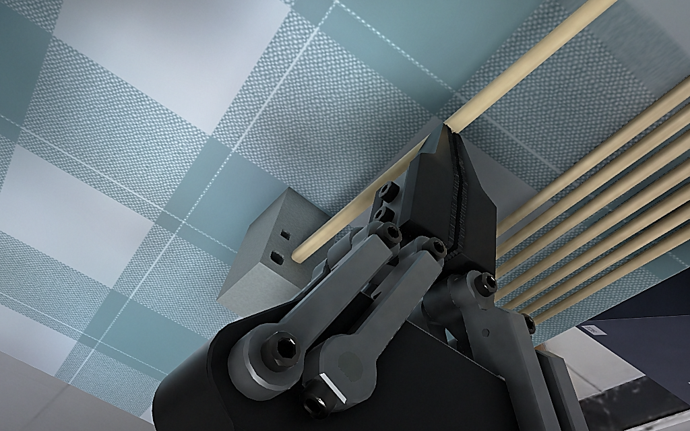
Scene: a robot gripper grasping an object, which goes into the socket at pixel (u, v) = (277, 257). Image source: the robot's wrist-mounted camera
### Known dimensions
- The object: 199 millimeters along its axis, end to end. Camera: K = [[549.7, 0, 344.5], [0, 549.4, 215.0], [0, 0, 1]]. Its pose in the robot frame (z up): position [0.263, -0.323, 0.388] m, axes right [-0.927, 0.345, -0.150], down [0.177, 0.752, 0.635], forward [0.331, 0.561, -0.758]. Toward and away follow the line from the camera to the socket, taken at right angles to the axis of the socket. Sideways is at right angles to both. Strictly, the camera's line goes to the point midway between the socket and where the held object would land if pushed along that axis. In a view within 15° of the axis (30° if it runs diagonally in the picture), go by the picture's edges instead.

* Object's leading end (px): (296, 257)
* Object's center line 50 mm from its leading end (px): (364, 200)
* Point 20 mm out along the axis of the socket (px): (304, 233)
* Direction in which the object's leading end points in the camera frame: [-0.57, 0.48, 0.66]
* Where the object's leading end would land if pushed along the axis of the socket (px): (295, 258)
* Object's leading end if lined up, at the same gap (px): (279, 255)

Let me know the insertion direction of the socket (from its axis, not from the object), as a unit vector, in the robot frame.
[0.86, 0.50, 0.00]

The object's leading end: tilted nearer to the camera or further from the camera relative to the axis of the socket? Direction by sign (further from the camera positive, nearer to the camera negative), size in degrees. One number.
+7

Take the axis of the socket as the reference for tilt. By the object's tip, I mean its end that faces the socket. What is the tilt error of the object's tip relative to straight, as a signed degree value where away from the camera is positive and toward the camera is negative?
+7°

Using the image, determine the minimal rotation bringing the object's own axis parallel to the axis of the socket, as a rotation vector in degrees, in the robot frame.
[3, -5, -2]

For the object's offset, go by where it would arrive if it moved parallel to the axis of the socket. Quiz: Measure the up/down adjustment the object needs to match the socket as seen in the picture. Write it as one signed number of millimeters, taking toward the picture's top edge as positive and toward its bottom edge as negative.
+6 mm

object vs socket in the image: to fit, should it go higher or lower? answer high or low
high

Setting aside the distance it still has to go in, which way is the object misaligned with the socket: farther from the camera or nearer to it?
Farther
